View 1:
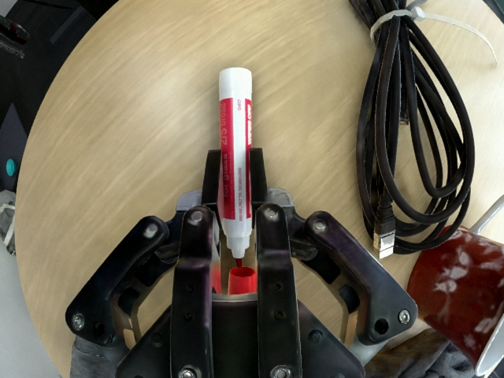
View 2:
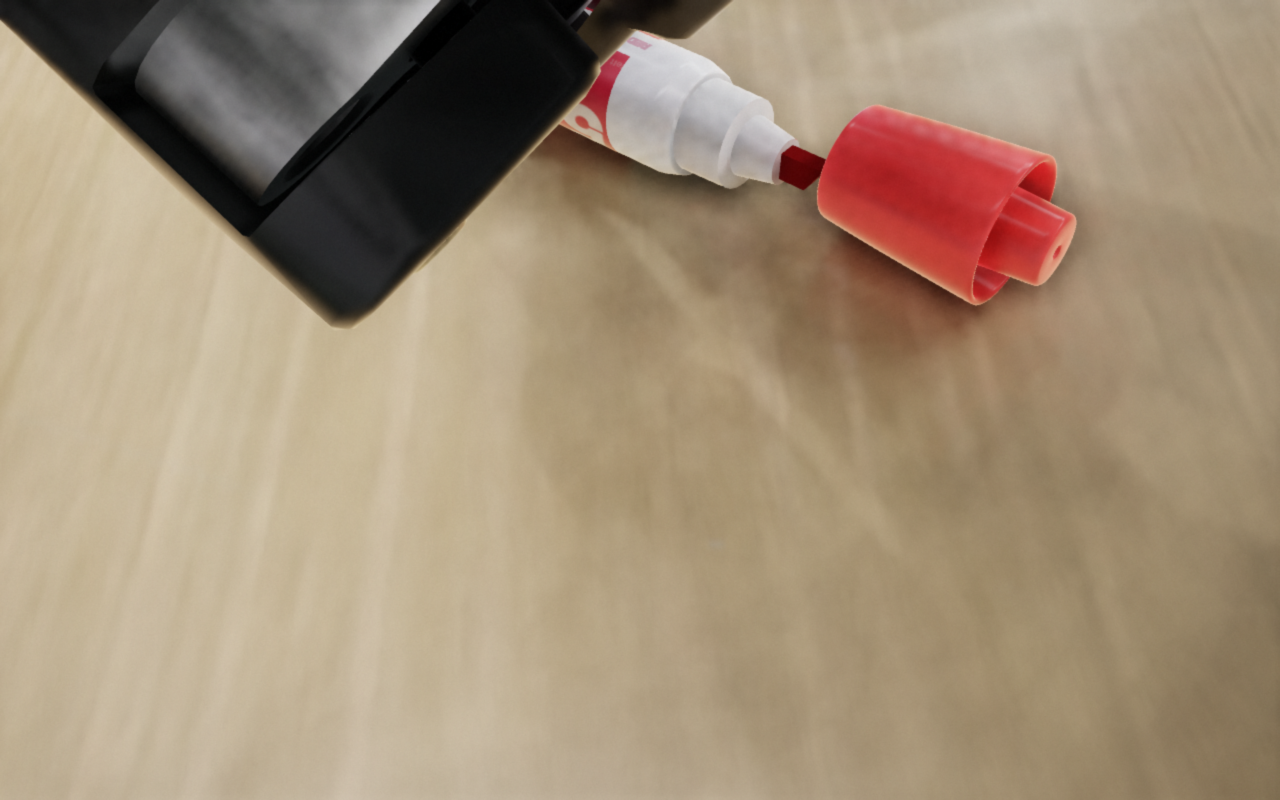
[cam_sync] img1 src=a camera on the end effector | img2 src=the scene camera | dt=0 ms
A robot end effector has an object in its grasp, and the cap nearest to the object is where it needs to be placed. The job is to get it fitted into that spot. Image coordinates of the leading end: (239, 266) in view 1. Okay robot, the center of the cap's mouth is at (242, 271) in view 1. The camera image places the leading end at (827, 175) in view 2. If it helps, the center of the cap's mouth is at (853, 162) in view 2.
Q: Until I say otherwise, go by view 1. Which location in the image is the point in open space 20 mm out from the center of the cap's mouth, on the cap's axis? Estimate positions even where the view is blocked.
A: (242, 240)

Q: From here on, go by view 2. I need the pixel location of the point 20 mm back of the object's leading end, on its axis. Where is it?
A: (705, 121)

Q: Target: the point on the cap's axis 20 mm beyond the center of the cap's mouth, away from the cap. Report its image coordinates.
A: (729, 108)

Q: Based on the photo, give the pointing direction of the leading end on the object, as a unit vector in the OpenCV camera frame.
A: [0.76, 0.47, -0.44]

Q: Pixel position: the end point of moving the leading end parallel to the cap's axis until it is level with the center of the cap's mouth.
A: (844, 183)

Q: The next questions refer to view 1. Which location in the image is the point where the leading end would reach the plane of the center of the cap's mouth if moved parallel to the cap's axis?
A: (239, 270)

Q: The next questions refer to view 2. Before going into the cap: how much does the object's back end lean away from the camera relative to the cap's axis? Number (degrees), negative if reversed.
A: -1

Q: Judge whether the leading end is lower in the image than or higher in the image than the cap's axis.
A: Lower

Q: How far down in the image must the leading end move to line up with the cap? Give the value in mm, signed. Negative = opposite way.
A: -2.7

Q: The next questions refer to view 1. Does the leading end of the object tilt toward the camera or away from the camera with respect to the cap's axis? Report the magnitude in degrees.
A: Away, 1°

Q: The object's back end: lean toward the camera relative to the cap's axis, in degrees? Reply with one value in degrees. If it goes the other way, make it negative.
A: +1

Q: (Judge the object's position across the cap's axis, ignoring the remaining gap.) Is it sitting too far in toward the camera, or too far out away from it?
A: Too far out away from it

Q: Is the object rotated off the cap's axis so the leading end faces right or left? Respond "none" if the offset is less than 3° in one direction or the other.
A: none
